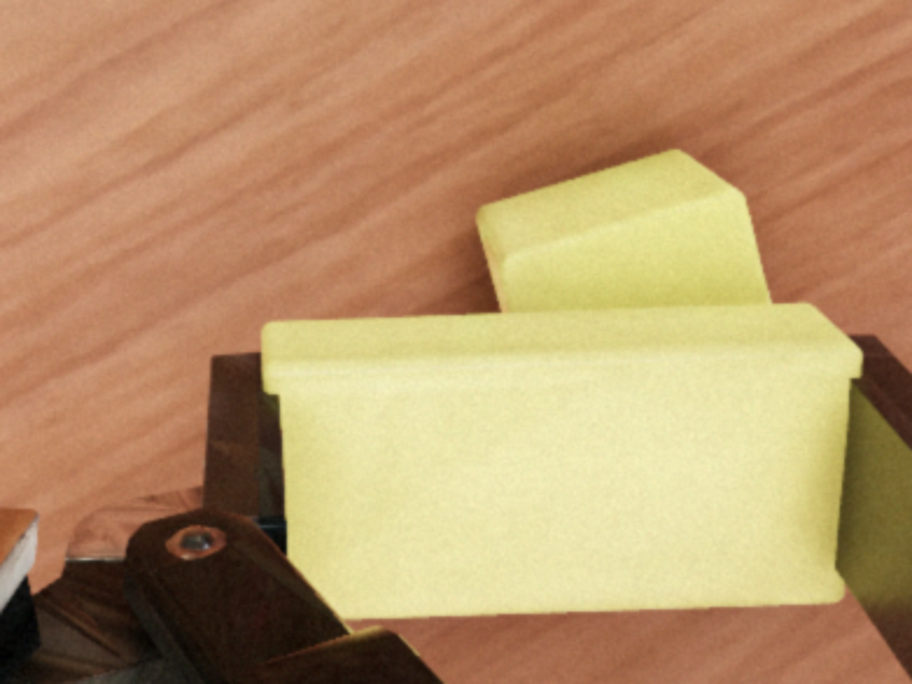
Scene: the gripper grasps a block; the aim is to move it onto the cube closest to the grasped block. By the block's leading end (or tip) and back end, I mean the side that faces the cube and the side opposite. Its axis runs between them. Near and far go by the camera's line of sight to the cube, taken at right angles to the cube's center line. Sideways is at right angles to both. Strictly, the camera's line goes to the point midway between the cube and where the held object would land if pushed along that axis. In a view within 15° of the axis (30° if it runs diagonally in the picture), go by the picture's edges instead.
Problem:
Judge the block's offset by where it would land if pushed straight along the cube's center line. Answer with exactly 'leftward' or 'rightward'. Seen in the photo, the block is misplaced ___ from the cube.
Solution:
leftward
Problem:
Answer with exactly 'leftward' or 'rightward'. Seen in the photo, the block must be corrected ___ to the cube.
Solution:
rightward
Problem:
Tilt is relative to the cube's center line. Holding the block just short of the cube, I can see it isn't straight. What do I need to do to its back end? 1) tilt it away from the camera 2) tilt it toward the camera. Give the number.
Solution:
2
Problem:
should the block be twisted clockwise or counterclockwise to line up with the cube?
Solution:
counterclockwise
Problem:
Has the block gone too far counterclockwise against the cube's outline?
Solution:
No
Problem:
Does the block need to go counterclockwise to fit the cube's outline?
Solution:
Yes
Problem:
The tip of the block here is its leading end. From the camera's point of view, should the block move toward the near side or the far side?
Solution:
Toward the near side.
